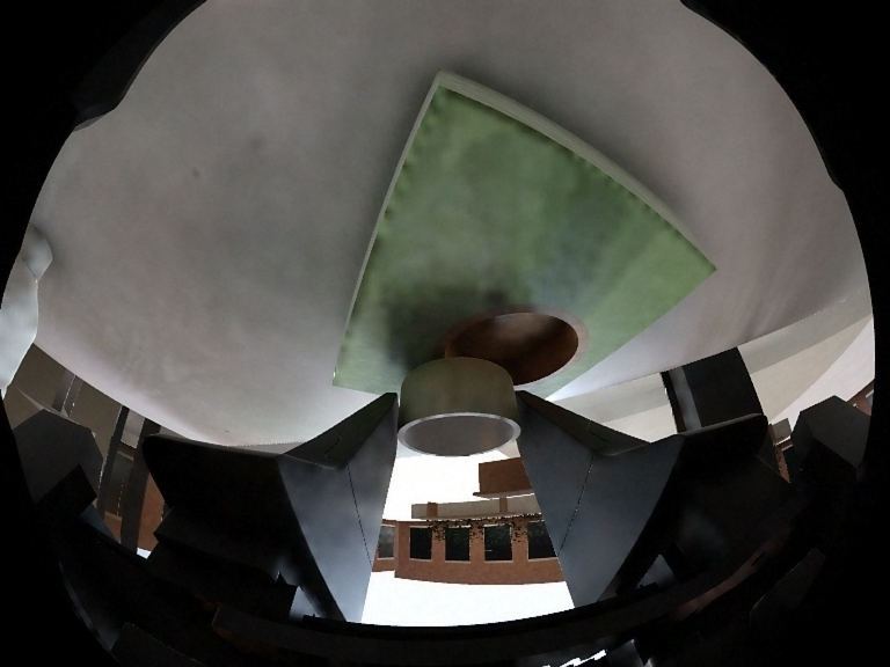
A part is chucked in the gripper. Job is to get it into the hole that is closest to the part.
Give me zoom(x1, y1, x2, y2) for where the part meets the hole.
zoom(280, 250, 620, 590)
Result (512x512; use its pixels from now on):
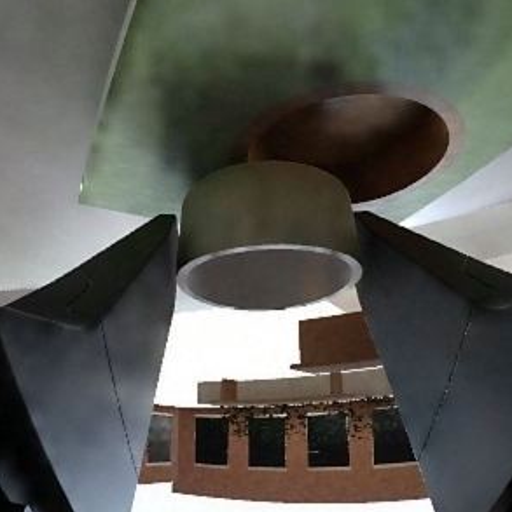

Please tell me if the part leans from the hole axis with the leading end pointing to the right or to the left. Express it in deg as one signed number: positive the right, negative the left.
-1.2
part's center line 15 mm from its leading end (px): [268, 264]

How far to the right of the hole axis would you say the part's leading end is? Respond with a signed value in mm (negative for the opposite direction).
-18.4

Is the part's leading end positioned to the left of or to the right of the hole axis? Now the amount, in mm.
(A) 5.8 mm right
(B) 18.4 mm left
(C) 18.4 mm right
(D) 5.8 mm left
B
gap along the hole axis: 1.1 mm

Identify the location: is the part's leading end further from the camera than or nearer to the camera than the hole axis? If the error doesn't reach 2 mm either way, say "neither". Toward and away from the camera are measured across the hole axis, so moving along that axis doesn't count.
further
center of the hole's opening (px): [350, 160]
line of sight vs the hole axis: 59.4°
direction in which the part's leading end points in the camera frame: [-0.01, -0.78, 0.63]
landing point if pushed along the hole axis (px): [266, 199]
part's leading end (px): [266, 203]
